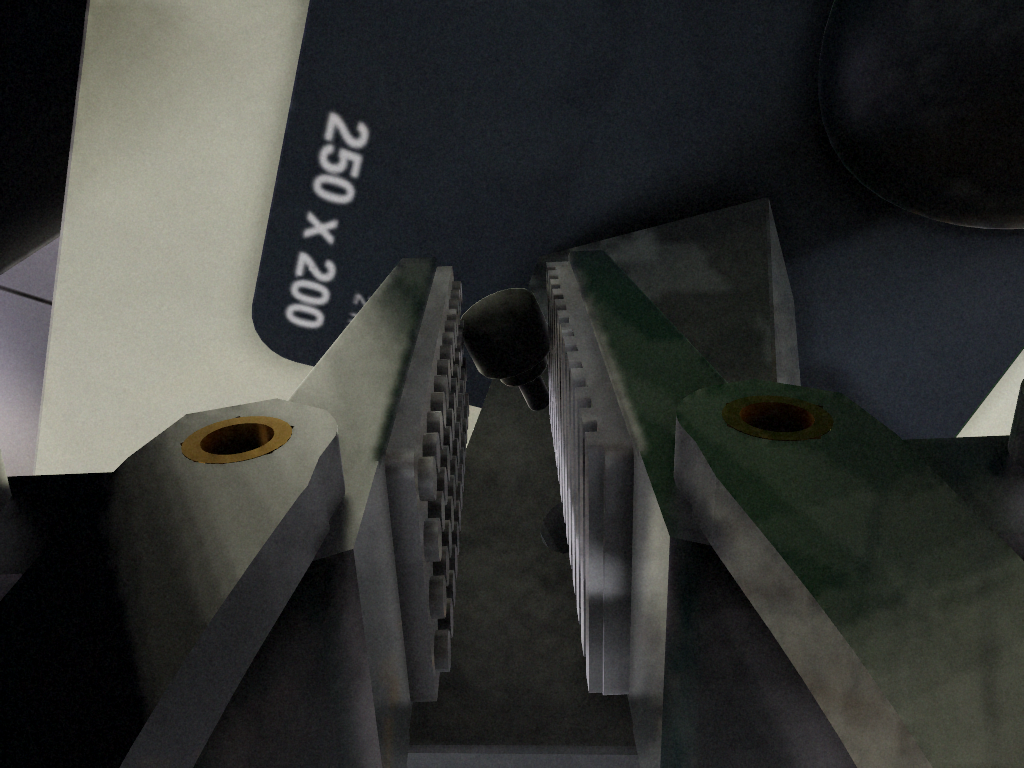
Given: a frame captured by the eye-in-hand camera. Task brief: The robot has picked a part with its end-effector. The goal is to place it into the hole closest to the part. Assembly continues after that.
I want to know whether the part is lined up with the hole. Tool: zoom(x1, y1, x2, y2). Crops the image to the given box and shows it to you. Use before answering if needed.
zoom(370, 270, 730, 630)
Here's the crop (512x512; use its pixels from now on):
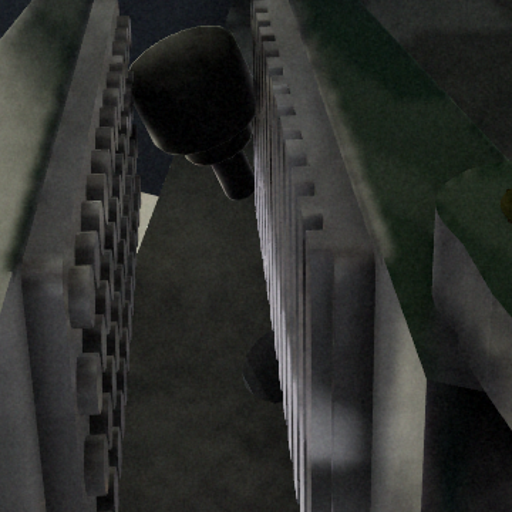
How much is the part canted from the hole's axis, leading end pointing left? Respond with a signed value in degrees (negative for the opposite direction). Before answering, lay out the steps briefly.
Leading end at (243, 190)
10 mm back along its center line: (203, 110)
If it were straight, that would be at (204, 109)
The difference has a component of 0.8 px left
At about 10.77 px/mm, that's 0.8 / 10.77 = 0.1 mm
Its tail end leans asin(0.1 / 10) = 1° that way, so its leading end points right
Answer: -1
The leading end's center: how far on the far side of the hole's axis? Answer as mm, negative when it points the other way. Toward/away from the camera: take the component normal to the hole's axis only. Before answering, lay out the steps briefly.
Leading end at (243, 190), hole at (295, 358)
Gap along the axis ≈ 19.7 mm
Pushed straight in, it lands at (310, 330)
Its miss has a component of 18.5 px away from the camera
Scale that way ≈ 6.4 px/mm
Offset = 18.5 / 6.4 = 2.9 mm
Answer: 2.9
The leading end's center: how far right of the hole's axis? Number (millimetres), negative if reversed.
2.7
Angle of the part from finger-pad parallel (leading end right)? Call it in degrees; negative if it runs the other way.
21
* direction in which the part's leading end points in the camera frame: [0.39, 0.76, 0.53]
